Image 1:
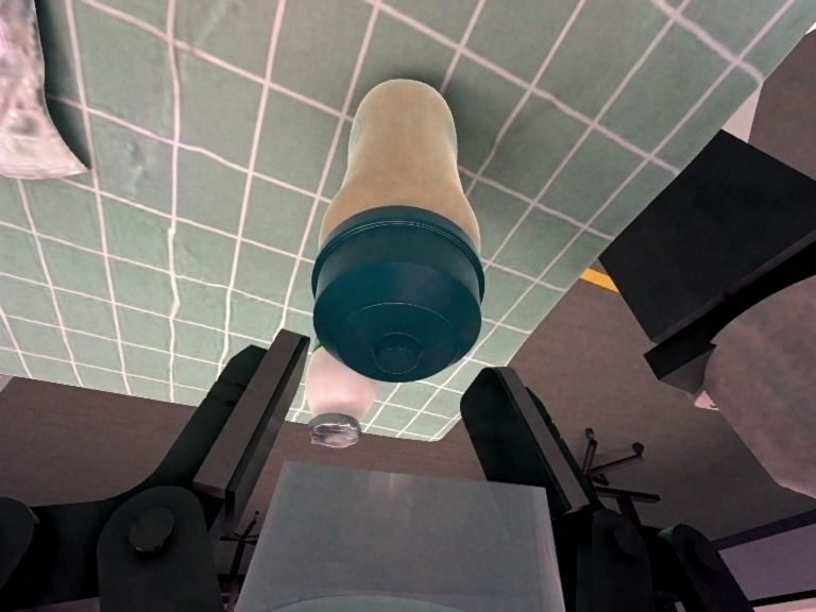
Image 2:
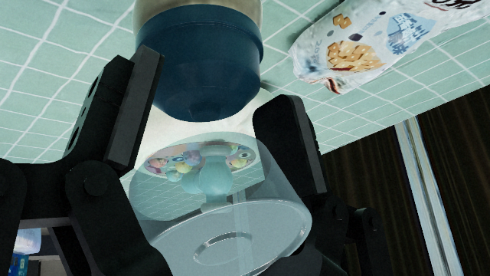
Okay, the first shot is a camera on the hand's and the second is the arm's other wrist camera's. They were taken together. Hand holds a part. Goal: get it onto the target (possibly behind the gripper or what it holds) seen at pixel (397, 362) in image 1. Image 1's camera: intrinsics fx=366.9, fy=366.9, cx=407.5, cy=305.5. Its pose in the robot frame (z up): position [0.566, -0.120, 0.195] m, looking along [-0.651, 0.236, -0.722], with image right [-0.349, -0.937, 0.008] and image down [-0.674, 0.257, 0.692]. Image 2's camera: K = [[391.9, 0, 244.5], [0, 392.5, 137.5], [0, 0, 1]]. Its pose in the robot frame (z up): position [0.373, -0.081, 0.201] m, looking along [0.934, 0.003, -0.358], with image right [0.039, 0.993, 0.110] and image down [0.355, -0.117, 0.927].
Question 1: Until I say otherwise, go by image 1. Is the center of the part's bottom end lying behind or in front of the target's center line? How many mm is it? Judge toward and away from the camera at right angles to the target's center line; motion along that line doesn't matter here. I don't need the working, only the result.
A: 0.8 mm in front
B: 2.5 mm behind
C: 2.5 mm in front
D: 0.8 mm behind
B

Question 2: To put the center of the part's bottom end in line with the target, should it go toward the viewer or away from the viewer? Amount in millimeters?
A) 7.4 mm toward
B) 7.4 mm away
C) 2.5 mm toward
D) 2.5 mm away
C

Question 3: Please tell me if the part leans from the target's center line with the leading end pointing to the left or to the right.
right

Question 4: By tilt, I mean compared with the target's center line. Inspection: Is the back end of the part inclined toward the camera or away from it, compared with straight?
The back end is inclined 21° away from the camera.

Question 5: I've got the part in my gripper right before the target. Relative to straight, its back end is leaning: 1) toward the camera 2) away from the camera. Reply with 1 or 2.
2
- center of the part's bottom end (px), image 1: (412, 474)
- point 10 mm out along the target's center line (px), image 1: (396, 399)
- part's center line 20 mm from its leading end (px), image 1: (402, 604)
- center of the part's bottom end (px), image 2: (203, 181)
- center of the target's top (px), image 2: (205, 117)
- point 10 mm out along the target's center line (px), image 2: (207, 142)
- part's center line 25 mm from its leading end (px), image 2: (224, 250)
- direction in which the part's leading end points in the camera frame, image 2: [-0.31, -0.73, 0.61]
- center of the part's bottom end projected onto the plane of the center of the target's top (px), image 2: (198, 113)
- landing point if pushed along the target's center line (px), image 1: (410, 368)

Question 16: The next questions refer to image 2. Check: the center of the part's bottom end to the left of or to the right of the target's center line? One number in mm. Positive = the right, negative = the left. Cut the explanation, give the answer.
-2.5

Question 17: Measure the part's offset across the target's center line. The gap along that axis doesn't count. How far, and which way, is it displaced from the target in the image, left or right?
2.5 mm left
